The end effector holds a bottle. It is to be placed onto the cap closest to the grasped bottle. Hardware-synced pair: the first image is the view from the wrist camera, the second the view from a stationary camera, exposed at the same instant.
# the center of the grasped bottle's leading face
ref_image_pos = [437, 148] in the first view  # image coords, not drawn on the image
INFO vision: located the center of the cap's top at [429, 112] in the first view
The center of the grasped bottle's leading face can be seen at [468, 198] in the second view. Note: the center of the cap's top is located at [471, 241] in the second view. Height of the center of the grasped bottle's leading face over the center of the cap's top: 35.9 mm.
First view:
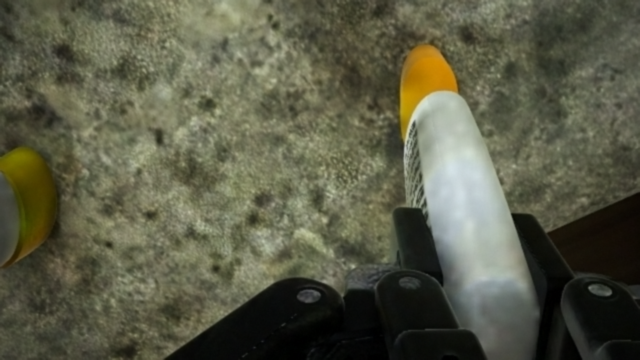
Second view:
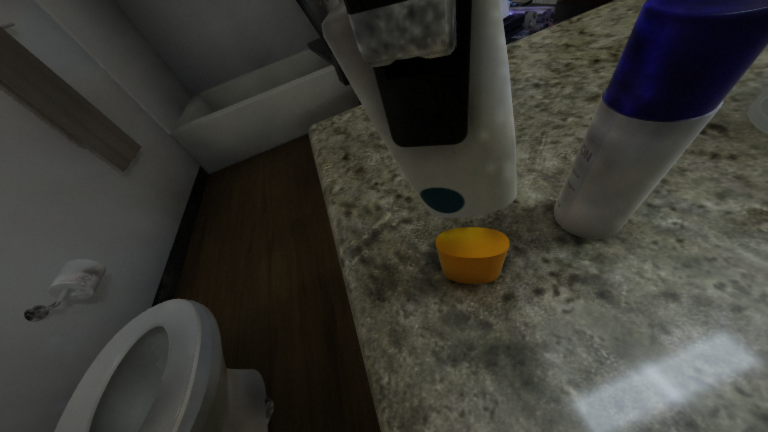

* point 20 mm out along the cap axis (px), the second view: [471, 219]
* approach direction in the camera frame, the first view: [0.08, -0.35, 0.93]
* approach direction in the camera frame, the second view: [0.24, 0.63, 0.74]
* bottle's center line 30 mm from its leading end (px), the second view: [450, 148]
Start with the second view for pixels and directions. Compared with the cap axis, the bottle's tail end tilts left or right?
left
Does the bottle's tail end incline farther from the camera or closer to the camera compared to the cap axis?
closer
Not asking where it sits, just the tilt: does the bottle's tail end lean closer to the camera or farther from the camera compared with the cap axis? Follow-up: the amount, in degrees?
closer, 3.6°
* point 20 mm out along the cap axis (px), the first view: [433, 128]
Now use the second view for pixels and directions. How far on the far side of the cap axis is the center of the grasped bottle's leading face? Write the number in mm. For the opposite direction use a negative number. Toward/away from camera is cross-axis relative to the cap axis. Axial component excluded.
-0.4
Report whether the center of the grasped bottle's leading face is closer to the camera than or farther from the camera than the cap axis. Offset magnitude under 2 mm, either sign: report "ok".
ok
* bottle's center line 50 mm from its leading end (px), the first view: [461, 254]
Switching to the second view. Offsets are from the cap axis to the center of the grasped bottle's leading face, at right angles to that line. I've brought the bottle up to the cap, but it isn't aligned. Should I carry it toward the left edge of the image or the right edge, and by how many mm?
The right edge, 1.6 mm
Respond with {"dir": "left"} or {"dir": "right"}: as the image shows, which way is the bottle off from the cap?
{"dir": "left"}
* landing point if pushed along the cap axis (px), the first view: [430, 116]
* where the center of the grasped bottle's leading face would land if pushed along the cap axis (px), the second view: [468, 242]
